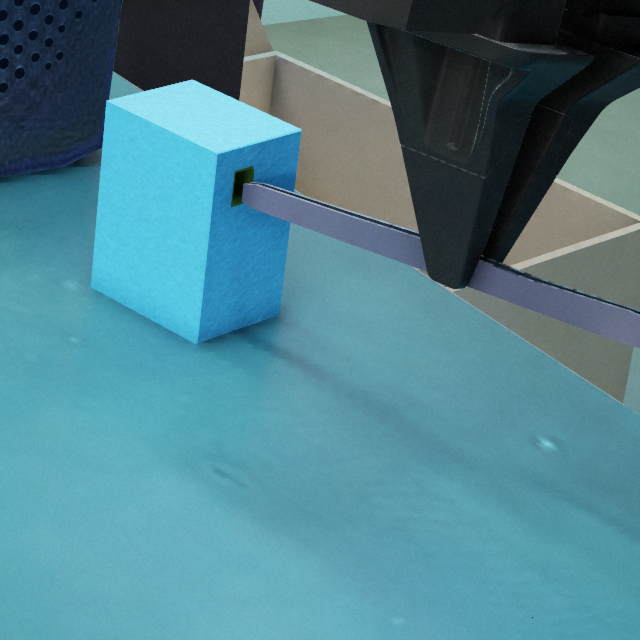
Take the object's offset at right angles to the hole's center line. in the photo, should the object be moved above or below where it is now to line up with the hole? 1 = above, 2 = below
1
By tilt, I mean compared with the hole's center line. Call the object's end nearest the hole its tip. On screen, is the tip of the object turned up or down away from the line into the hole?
down
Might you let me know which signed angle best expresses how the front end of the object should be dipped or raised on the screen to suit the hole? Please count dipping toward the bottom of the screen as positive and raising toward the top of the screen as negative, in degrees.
-5°
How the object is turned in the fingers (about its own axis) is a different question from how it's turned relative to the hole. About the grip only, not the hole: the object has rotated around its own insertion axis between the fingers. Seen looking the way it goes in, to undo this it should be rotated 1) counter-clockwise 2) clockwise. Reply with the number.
2
